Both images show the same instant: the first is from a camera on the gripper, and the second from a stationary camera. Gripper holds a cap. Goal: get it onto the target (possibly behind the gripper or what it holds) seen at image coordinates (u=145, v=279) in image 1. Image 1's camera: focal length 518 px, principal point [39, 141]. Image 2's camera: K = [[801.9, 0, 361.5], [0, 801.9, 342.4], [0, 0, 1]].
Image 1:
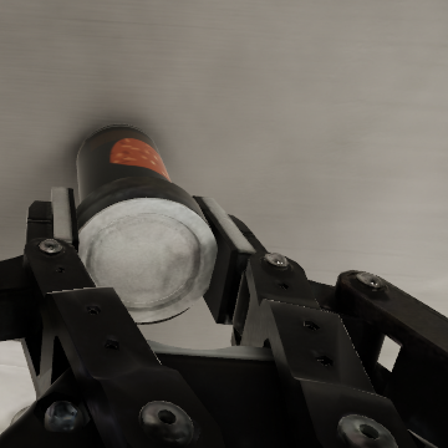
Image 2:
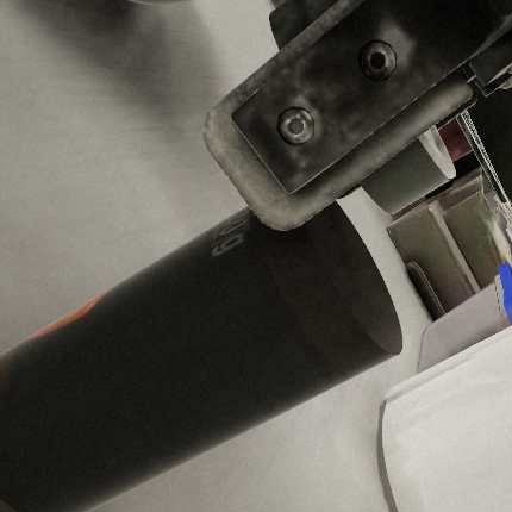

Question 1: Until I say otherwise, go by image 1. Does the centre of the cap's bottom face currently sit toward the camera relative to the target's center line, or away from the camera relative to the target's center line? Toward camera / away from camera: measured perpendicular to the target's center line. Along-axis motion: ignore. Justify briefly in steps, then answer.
Image 1: leading end at [136, 237], target at [145, 279]
Image 2: leading end at [336, 115], target at [352, 263]
Let g be the gap along the axis, d the offset away from image 1's camera, and s the offset to the right in image 1
s ≈ 0.1 mm
In image 1 it looks -11.9 mm out along the axis: 0.65 g + 0.76 d = -11.9
In image 2 it looks 10.2 mm out along the axis: 0.97 g + 0.09 d + 0.21 s = 10.2
Solving: g = 13.0 mm, d = -26.8 mm
Answer: toward

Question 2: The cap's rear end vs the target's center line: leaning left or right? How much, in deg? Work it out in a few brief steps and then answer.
Leading end at [136, 237]
10 mm back along its center line: [141, 258]
If it were straight, that would be at [141, 258]
The difference has a component of 0.4 px right
At about 3.68 px/mm, that's 0.4 / 3.68 = 0.1 mm
Its rear end leans asin(0.1 / 10) = 1° that way, so its leading end points left
Answer: 1 deg right

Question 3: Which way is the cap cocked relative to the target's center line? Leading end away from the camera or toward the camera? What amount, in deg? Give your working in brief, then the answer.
If it were straight, the cap would be seen about 36° from end-on
It's seen about 35° from end-on
Its rear end leans 36 - 35 = 1° toward the camera, so its leading end points away from the camera
Answer: 1 deg away

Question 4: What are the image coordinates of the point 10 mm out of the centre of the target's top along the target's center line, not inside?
[150, 299]

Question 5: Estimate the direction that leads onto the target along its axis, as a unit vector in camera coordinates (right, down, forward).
[0.03, -0.41, 0.91]

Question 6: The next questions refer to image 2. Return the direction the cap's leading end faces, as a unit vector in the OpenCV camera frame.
[-0.84, 0.47, 0.27]

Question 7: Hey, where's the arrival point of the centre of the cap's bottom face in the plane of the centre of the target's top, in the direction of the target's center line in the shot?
[276, 152]

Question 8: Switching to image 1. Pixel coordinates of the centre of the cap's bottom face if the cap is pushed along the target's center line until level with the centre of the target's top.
[130, 213]

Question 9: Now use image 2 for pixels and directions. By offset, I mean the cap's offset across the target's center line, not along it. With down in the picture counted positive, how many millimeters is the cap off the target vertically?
-25.1 mm

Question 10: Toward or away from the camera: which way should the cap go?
Away from the camera

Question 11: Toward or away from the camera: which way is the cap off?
Toward the camera
